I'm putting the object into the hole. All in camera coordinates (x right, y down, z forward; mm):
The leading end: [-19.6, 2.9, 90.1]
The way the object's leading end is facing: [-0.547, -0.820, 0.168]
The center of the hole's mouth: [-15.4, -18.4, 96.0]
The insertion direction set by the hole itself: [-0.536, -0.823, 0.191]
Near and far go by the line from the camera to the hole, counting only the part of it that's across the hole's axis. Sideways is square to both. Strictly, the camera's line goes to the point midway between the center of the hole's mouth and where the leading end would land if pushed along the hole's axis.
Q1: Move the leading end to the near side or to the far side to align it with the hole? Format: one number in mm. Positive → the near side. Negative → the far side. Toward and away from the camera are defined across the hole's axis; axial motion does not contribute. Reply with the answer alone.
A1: -1.1
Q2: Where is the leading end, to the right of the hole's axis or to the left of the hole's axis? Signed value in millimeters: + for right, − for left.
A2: -15.4
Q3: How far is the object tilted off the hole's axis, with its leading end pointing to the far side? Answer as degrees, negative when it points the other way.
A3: -1
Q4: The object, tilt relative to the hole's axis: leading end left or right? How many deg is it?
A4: left, 1°
